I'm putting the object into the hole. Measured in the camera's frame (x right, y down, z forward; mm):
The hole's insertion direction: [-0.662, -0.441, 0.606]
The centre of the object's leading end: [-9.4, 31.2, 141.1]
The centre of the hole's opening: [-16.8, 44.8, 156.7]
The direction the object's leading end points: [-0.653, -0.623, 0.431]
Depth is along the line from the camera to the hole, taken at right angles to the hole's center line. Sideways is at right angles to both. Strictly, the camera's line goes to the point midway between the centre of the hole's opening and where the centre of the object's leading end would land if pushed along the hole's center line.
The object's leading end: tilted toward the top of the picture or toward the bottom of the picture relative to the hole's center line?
Up

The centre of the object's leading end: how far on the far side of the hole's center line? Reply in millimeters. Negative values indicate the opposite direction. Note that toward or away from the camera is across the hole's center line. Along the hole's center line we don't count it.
-17.3

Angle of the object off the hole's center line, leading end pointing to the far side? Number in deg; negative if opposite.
-14

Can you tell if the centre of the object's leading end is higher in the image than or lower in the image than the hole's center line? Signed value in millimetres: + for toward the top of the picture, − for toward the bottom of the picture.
10.8
